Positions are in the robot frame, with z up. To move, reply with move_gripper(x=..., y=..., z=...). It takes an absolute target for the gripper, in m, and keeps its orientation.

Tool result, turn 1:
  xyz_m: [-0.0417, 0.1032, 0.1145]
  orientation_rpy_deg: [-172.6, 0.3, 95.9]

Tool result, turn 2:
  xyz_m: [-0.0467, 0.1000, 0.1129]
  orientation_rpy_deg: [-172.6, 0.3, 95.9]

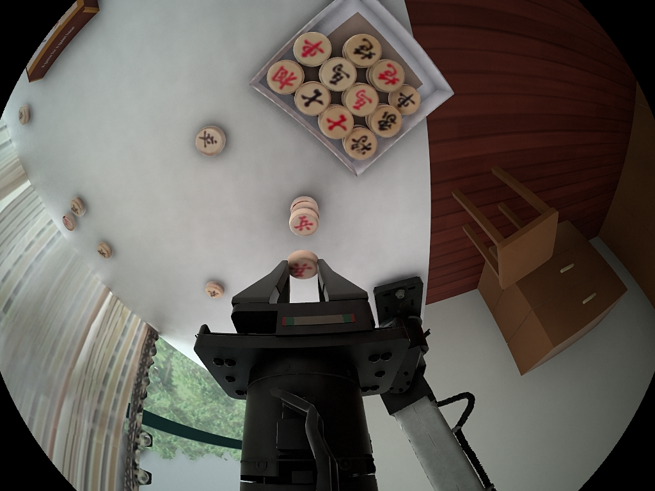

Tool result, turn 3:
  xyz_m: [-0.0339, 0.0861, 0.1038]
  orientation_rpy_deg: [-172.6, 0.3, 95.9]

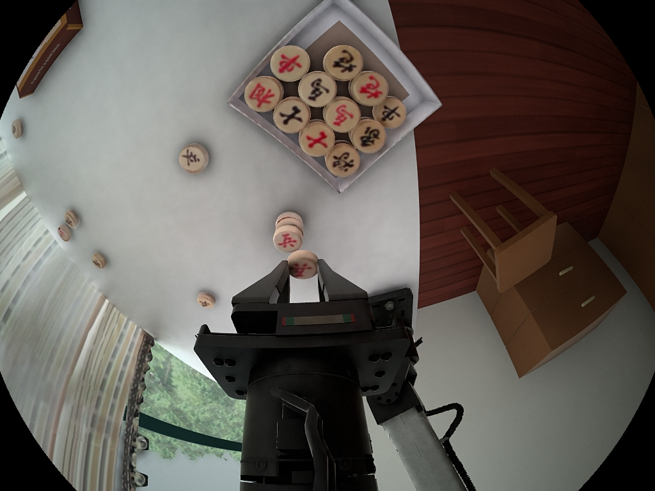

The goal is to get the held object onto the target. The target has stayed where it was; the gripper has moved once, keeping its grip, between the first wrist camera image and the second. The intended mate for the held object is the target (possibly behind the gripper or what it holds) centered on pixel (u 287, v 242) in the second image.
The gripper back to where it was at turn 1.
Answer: move_gripper(x=-0.0417, y=0.1032, z=0.1145)
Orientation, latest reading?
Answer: [-172.6, 0.3, 95.9]
